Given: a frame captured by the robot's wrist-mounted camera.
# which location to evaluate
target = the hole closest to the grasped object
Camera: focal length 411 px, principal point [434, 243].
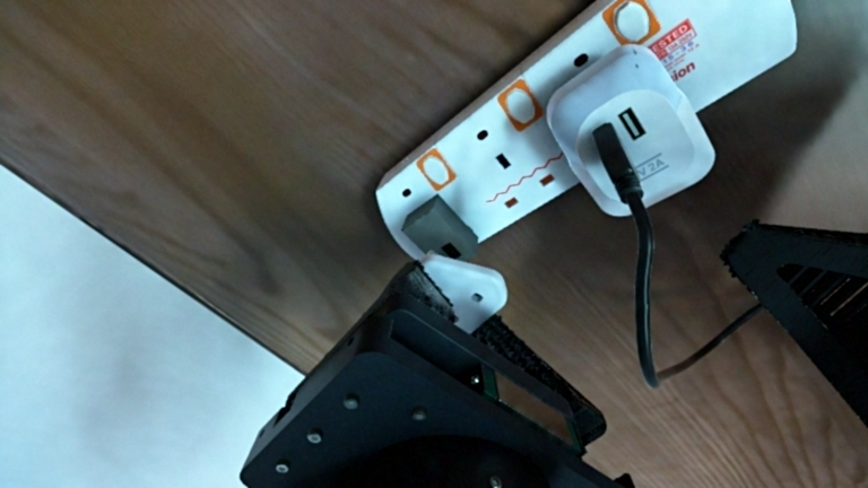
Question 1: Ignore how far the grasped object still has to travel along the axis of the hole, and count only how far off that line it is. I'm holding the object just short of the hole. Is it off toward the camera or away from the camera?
It's off toward the camera.

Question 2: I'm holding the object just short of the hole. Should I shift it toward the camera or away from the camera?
I should shift it away from the camera.

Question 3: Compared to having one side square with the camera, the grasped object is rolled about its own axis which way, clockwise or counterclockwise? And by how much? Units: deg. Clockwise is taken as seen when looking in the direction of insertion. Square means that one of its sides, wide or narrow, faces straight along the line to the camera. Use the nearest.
23 degrees clockwise

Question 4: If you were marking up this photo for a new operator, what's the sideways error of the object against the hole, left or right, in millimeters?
Left, 8.1 mm

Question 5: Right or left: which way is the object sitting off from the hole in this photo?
left

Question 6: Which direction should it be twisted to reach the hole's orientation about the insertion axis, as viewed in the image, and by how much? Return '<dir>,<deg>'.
clockwise,15

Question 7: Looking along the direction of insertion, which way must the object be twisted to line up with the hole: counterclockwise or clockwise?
clockwise
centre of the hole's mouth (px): [451, 251]
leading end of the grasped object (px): [435, 254]
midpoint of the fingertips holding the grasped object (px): [445, 296]
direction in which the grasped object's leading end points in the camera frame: [0.15, -0.57, 0.81]
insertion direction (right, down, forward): [0.16, -0.59, 0.79]
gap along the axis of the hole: 11.9 mm
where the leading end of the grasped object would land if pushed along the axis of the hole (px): [438, 241]
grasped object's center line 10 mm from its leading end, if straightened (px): [432, 266]
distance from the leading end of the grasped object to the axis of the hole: 9.6 mm
